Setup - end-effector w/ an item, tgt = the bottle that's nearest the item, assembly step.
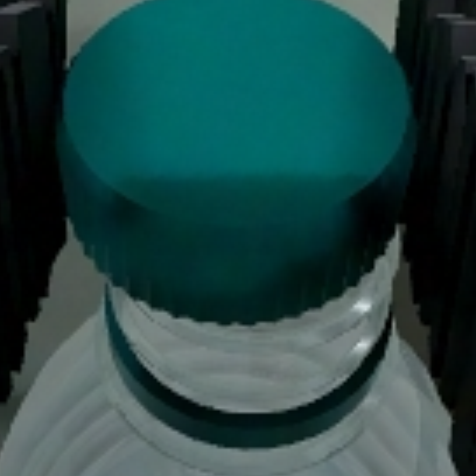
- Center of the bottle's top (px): [254, 219]
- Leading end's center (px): [234, 176]
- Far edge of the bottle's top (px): [258, 120]
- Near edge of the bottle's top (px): [248, 350]
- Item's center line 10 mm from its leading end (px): [236, 103]
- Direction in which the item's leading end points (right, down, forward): [-0.02, 0.70, 0.71]
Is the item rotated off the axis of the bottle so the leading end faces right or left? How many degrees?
1° right
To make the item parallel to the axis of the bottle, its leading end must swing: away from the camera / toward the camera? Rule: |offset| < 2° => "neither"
Toward
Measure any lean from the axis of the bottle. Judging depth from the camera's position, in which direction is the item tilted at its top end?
Toward the camera's position
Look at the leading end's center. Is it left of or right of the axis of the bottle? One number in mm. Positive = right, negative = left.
-2.1
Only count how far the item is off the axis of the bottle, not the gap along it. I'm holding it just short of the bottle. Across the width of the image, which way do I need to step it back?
To the right.
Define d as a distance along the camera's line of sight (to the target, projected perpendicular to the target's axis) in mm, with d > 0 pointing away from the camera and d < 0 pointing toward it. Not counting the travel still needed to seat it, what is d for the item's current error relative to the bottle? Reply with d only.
2.8
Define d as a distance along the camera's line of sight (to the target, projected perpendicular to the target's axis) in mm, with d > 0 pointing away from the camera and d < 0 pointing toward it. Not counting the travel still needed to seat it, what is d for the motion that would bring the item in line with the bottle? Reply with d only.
-2.8
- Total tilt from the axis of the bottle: 4°
